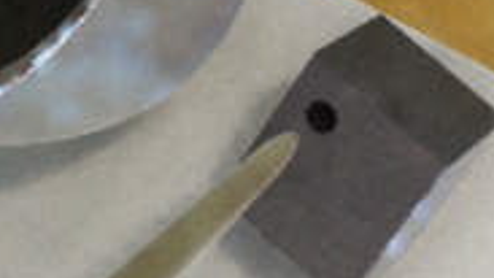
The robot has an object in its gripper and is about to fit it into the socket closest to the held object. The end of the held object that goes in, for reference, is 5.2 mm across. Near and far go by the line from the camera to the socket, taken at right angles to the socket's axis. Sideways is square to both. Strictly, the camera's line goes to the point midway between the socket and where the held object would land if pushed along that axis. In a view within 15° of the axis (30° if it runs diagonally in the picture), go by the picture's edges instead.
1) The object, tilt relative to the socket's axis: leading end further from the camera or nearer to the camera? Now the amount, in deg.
20° further

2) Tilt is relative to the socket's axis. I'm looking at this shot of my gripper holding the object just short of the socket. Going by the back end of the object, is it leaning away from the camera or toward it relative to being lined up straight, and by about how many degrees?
Toward the camera, 20°

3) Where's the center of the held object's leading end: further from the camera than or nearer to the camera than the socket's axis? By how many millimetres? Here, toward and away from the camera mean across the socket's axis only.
0 mm
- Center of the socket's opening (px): (321, 117)
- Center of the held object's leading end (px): (291, 138)
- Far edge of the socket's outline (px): (309, 125)
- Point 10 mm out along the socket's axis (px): (295, 134)
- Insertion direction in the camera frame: [0.40, -0.19, 0.90]
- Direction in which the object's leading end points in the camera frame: [0.09, -0.03, 1.00]
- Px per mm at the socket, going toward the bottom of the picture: 5.5
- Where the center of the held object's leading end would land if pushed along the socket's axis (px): (323, 117)
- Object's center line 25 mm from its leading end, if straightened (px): (220, 185)
